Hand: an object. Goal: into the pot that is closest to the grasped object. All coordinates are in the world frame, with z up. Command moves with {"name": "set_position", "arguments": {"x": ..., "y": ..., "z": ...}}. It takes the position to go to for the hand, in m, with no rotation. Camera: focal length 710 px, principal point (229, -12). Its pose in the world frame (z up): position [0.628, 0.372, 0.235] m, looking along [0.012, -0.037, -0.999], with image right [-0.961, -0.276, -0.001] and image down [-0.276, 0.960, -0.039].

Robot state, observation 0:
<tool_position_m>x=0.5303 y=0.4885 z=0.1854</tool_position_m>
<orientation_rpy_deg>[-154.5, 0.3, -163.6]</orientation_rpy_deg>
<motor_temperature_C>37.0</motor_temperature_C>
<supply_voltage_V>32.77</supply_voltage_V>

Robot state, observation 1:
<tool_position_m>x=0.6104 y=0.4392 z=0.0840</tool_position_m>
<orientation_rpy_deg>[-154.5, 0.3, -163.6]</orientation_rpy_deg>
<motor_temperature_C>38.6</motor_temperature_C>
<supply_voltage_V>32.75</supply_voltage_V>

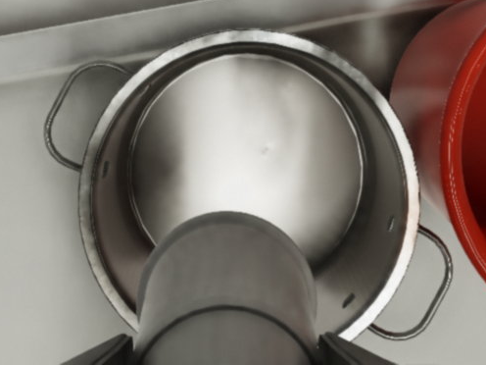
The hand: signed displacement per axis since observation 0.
x=0.0801 y=-0.0493 z=-0.1014
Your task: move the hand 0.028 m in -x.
{"name": "set_position", "arguments": {"x": 0.5824, "y": 0.4392, "z": 0.0840}}
